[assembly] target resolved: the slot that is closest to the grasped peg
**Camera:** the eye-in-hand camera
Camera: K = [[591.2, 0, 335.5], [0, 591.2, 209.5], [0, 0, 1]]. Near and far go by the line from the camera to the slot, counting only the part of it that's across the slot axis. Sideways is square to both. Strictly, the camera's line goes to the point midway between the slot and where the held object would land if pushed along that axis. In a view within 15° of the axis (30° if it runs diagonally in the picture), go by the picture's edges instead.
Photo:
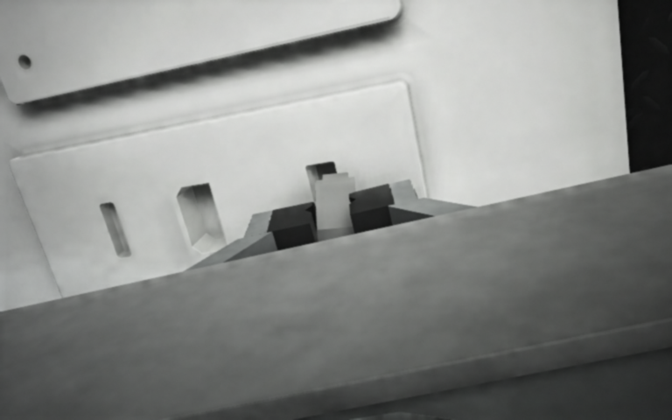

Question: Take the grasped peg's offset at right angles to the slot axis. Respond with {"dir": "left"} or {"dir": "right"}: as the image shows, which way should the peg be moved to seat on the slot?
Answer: {"dir": "left"}
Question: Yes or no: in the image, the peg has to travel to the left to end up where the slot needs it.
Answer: Yes
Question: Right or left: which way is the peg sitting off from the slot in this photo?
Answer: right
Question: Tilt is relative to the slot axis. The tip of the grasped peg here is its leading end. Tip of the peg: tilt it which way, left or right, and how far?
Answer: 10.0° to the right
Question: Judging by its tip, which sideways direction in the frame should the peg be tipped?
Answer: Right
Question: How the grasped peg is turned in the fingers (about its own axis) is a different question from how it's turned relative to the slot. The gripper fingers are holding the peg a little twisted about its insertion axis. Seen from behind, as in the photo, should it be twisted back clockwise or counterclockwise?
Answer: Counterclockwise
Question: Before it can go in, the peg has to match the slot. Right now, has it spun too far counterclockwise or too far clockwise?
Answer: clockwise
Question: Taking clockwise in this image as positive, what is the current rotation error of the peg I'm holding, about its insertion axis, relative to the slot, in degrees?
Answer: +6.9°
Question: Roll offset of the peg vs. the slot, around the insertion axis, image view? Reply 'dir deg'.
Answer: cw 6.9
